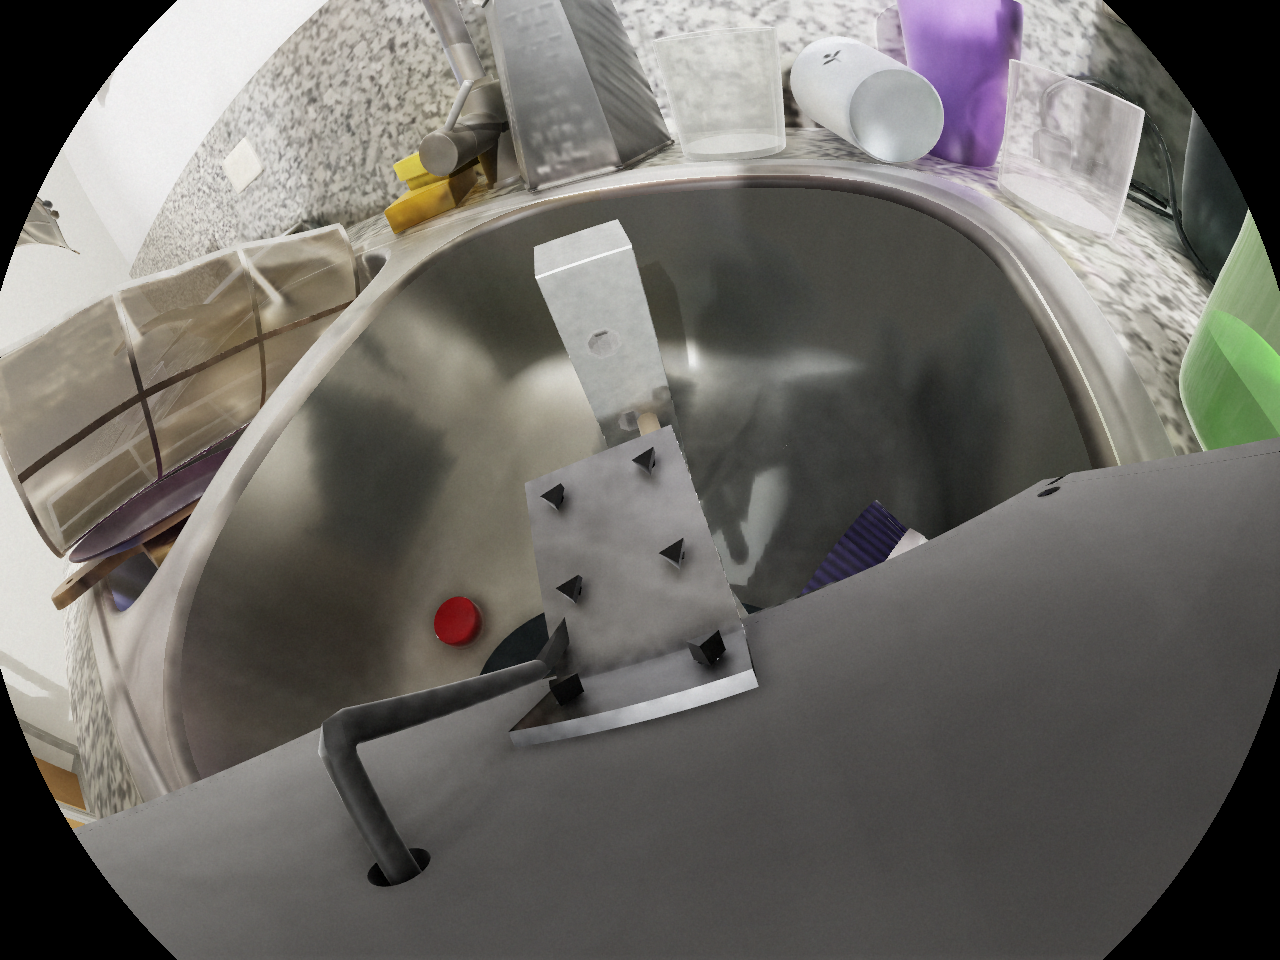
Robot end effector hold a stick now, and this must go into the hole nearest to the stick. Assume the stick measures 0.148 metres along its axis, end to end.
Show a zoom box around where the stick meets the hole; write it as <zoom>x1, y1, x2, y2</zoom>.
<zoom>570, 370, 680, 480</zoom>
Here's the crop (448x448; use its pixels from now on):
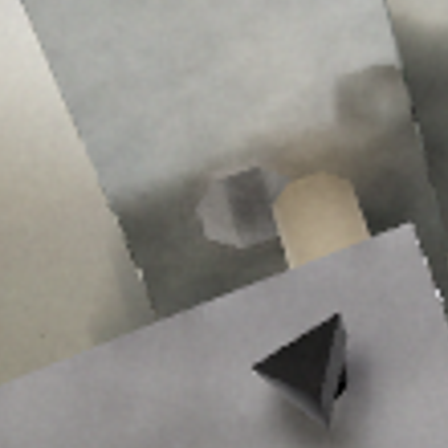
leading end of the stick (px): [314, 205]
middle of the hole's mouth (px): [248, 208]
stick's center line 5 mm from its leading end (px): [323, 232]
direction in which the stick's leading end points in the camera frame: [-0.20, -0.75, 0.63]
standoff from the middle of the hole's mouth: 1 mm
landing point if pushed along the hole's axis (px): [313, 200]
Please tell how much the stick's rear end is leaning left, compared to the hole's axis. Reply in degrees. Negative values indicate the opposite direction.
0
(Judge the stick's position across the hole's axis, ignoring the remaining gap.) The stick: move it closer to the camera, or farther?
Closer
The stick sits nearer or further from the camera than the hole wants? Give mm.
Further, 2 mm.
